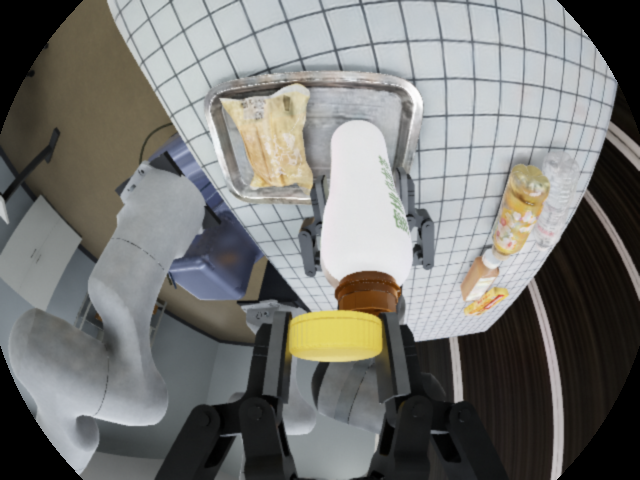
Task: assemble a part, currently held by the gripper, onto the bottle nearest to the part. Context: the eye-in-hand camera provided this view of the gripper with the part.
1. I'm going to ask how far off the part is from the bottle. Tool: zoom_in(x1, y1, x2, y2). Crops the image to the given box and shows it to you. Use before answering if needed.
zoom_in(210, 190, 440, 420)
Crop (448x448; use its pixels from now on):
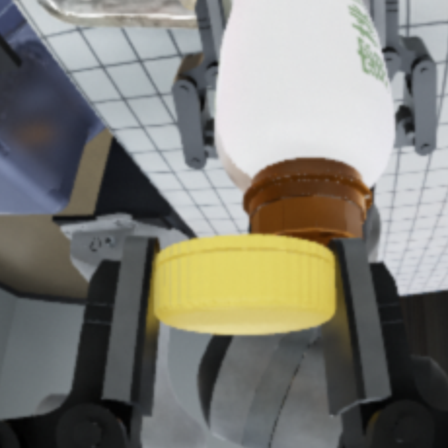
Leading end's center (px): [244, 263]
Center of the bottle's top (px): [307, 250]
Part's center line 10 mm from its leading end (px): [244, 306]
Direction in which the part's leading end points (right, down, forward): [0.03, -0.79, 0.61]
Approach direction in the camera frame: [0.09, -0.77, 0.63]
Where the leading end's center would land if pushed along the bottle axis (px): [248, 206]
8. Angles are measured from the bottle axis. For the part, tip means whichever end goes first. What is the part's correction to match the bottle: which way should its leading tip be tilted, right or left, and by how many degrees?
Right, 3 degrees
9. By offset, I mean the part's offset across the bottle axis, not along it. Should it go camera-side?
No.
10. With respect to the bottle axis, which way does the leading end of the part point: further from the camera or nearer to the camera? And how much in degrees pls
2° nearer
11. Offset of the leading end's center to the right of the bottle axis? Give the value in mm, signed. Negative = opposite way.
-16.0
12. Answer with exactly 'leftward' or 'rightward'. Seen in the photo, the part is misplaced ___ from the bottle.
leftward
